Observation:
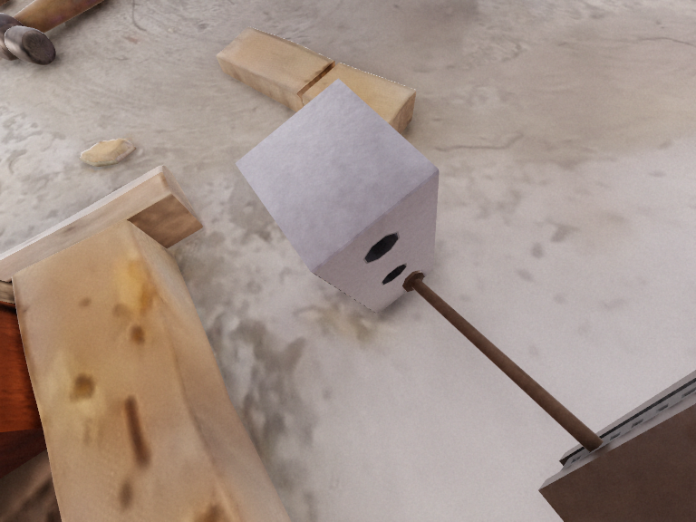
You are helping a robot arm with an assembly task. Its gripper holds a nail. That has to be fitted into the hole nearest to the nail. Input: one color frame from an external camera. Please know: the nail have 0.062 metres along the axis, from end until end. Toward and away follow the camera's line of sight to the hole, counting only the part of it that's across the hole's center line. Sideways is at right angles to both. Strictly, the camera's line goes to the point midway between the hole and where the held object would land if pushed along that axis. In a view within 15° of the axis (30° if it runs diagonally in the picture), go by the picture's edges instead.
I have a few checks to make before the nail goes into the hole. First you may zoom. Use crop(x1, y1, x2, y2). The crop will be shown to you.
crop(330, 200, 540, 410)
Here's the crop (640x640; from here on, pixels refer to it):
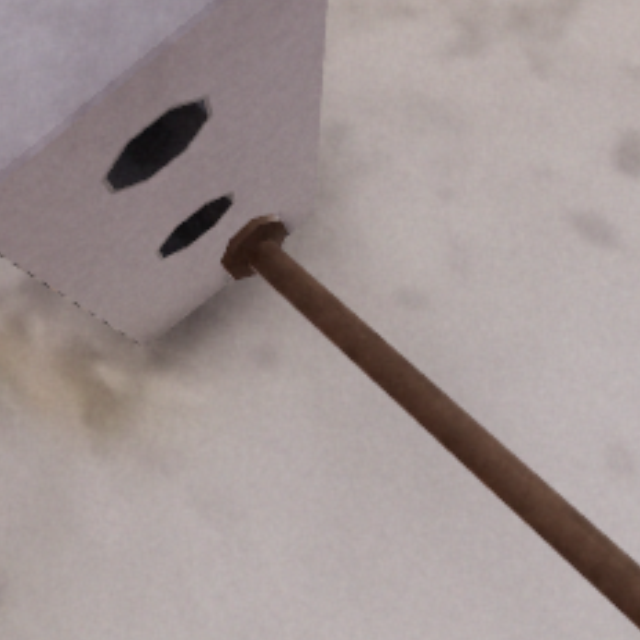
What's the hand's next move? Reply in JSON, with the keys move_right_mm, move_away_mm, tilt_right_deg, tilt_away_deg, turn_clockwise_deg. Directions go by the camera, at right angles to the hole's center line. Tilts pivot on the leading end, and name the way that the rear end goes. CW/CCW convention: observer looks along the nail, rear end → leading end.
{"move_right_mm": -0.6, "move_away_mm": -0.1, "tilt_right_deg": -6, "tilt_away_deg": 17, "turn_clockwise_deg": 0}
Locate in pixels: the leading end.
(250,244)
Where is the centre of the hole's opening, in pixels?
(158,146)
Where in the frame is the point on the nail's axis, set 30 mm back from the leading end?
(562,527)
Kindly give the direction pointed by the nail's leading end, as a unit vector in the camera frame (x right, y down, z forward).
[-0.53, -0.56, 0.63]
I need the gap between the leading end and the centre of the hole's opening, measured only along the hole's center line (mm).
12.1 mm
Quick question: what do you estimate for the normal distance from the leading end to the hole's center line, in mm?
0.6 mm
